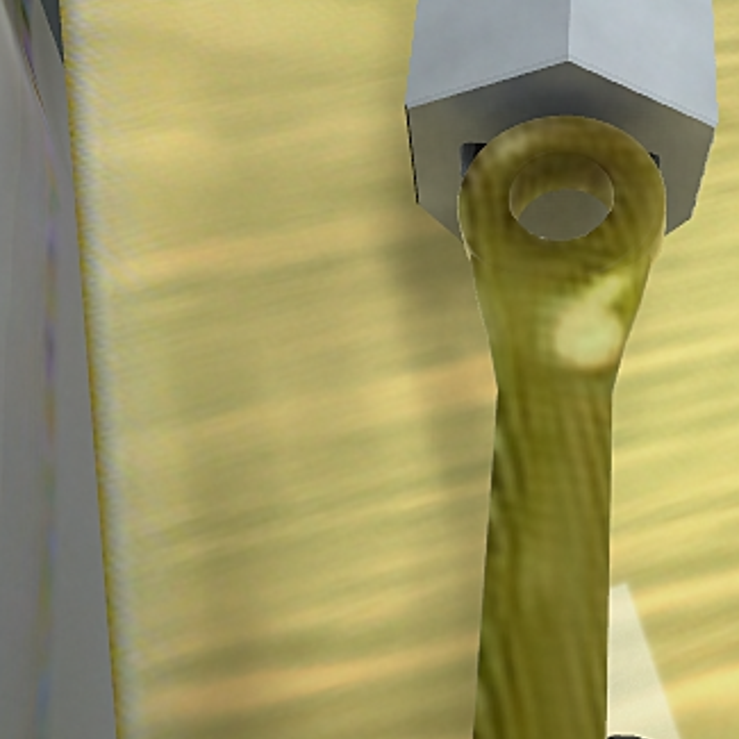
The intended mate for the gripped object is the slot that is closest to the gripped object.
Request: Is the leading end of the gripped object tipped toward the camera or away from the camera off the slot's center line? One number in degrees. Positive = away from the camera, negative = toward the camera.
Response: +1
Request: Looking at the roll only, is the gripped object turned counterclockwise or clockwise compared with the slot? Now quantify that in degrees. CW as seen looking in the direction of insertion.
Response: Counterclockwise, 6 degrees
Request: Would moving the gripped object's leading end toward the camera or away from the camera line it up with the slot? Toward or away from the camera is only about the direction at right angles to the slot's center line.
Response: Away
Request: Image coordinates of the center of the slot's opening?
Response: [559, 168]
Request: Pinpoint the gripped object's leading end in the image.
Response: [566, 130]
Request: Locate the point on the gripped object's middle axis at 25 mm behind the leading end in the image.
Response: [559, 320]
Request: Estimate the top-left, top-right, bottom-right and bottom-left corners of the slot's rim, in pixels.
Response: [458, 141], [661, 153], [653, 193], [461, 182]
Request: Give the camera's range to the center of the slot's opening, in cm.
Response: 13.8 cm
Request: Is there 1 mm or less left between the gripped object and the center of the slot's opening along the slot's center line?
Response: Yes
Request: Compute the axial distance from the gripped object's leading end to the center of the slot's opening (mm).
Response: 0.5 mm
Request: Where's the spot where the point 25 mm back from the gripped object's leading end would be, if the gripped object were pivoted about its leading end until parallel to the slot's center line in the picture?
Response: [559, 322]
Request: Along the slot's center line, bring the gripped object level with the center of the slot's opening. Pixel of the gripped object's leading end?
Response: [566, 127]
